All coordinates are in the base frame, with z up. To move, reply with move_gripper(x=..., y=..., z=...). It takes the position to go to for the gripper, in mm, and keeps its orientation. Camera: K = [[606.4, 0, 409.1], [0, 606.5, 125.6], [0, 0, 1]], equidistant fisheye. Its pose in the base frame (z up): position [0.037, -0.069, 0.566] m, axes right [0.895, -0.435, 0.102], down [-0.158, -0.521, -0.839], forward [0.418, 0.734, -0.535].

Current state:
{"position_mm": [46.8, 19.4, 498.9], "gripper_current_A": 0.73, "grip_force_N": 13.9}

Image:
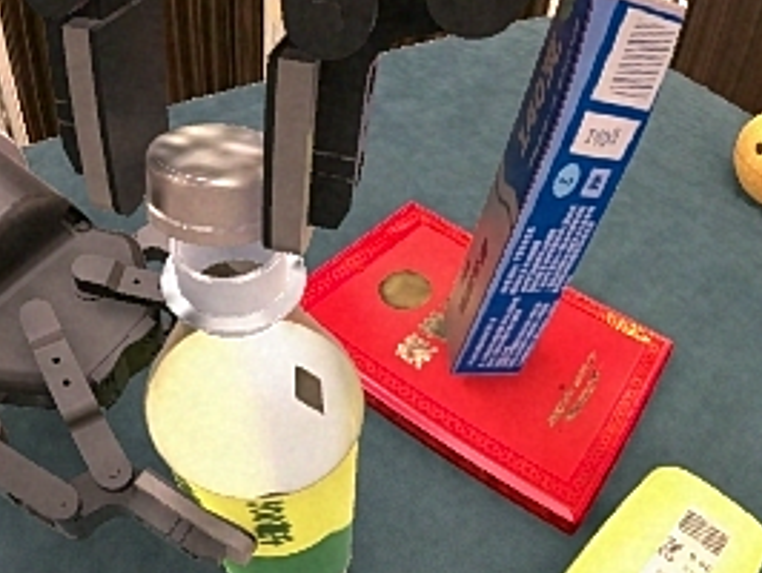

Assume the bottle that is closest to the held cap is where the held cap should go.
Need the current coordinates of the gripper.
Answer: [46.8, 19.4, 498.9]
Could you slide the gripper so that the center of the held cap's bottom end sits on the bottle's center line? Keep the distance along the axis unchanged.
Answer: move_gripper(x=48.4, y=21.4, z=498.9)
